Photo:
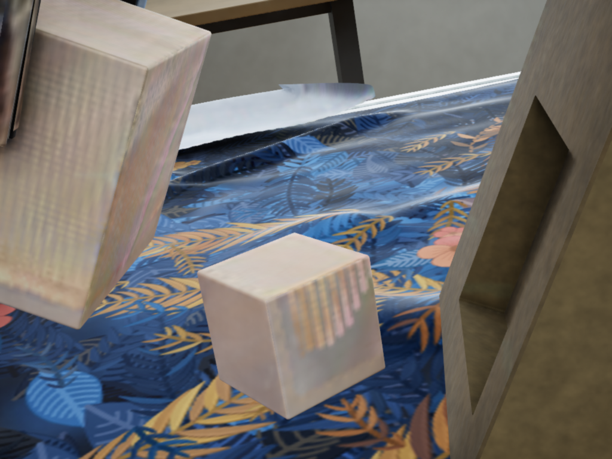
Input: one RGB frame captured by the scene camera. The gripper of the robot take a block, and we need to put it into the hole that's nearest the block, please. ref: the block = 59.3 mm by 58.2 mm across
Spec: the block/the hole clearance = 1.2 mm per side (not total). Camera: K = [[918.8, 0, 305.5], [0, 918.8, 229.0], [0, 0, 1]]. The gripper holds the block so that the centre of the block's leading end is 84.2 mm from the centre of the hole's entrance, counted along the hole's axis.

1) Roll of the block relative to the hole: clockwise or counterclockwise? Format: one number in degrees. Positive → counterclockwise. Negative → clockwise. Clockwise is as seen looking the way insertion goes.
1

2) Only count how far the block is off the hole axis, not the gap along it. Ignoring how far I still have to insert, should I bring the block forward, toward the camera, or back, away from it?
I should bring it back.

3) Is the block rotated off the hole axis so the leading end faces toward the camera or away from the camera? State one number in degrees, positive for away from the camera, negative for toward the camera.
0

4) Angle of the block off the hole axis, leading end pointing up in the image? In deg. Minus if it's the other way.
-2

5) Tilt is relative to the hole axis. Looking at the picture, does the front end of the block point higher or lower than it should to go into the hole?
lower

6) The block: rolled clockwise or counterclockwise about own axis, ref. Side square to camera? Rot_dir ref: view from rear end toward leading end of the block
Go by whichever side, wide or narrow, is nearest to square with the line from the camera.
Clockwise

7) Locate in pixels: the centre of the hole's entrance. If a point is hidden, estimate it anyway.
(506, 242)

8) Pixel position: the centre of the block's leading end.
(151, 168)

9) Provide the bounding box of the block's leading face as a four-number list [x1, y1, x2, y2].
[79, 31, 212, 331]

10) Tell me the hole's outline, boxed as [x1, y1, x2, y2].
[458, 94, 575, 416]

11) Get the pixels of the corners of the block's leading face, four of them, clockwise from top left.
(148, 67), (212, 31), (153, 239), (79, 331)

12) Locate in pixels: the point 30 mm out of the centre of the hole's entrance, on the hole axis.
(385, 206)

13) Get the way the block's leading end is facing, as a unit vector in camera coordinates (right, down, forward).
[0.95, 0.33, 0.00]

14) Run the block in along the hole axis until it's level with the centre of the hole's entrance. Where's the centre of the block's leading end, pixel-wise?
(504, 273)

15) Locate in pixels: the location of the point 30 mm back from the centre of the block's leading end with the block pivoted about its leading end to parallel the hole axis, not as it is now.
(26, 131)
